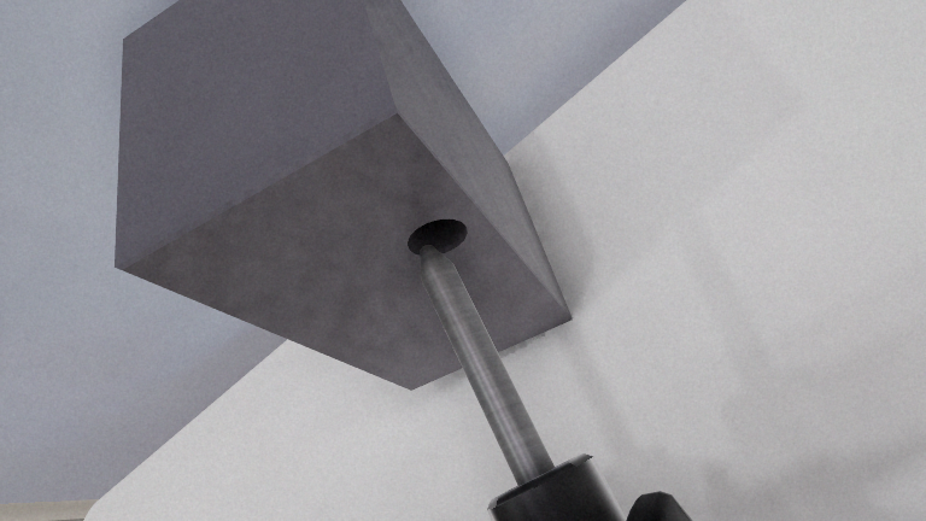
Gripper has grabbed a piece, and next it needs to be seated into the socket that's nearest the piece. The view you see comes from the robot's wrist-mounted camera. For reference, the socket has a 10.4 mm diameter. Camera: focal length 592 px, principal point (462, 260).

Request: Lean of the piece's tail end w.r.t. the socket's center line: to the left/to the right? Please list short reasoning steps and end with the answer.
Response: Leading end at (425, 246)
30 mm back along its center line: (505, 412)
If it were straight, that would be at (474, 417)
The difference has a component of 31.4 px to the right
At about 6.84 px/mm, that's 31.4 / 6.84 = 4.6 mm
Its tail end leans asin(4.6 / 30) = 9° that way, so its leading end points to the left
Final answer: right
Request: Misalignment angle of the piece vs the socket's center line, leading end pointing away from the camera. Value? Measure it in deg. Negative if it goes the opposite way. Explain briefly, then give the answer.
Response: If it were straight, the piece would be seen about 57° from end-on
It's seen about 67° from end-on
Its tail end leans 67 - 57 = 10° further from the camera, so its leading end points nearer to the camera
Final answer: -10
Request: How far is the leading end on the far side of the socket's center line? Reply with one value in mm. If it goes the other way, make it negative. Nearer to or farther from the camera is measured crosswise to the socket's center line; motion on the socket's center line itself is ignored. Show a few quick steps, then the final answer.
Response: Leading end at (425, 246), socket at (437, 238)
Gap along the axis ≈ 0.8 mm
Pushed straight in, it lands at (424, 243)
Its miss has a component of 1.0 px further from the camera
Scale that way ≈ 3.25 px/mm
Offset = 1.0 / 3.25 = 0.3 mm
Final answer: 0.3
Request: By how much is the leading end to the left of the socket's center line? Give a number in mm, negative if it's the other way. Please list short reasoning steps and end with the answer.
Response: Leading end at (425, 246), socket at (437, 238)
Gap along the axis ≈ 0.8 mm
Pushed straight in, it lands at (424, 243)
Its miss has a component of 14.4 px to the left
Scale that way ≈ 5.95 px/mm
Offset = 14.4 / 5.95 = 2.4 mm
Final answer: 2.4
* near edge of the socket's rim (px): (433, 221)
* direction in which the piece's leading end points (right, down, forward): [-0.42, -0.84, 0.34]
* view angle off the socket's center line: 57°
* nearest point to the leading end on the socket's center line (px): (438, 241)
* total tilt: 13°
